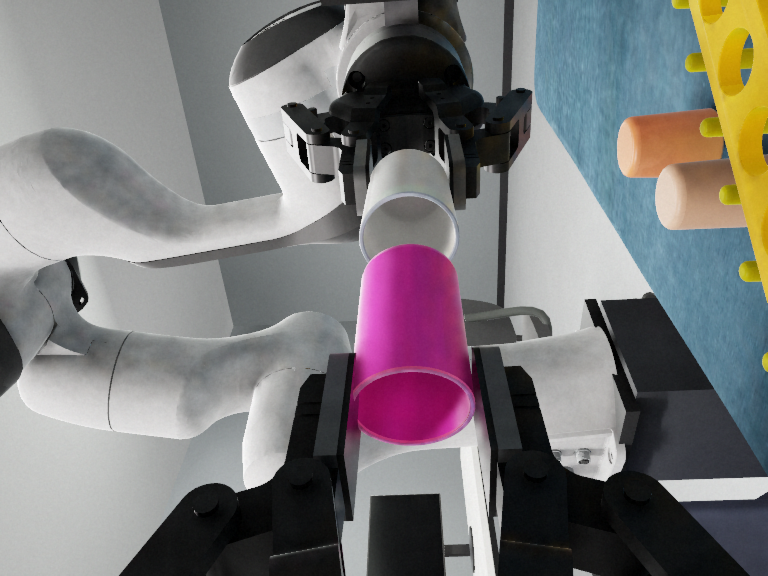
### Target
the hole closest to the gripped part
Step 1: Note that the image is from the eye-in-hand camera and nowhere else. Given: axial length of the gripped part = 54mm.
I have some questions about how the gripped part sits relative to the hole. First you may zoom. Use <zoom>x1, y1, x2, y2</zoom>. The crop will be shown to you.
<zoom>200, 100, 530, 430</zoom>
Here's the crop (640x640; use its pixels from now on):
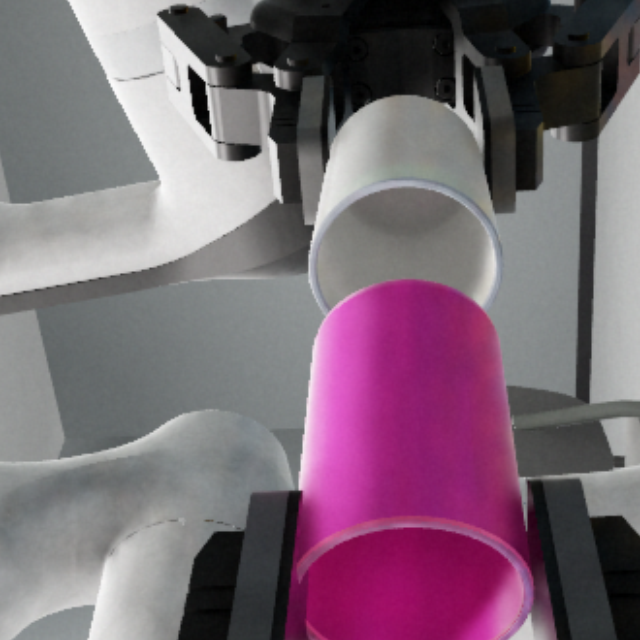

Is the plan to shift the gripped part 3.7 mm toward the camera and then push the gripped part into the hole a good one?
No. That move goes the wrong way. Swing the gripped part's tail end 11° toward the camera, pivoting on its leading end. Shift the gripped part 3.7 mm away from the camera. Then push it straight in.
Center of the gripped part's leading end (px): (406, 338)
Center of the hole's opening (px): (405, 269)
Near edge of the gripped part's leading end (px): (403, 272)
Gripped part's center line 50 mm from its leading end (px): (415, 589)
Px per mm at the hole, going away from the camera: 4.8
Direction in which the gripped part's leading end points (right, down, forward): [0.00, -0.68, 0.73]
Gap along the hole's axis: 31.4 mm
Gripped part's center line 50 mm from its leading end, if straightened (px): (414, 536)
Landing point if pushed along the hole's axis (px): (402, 252)
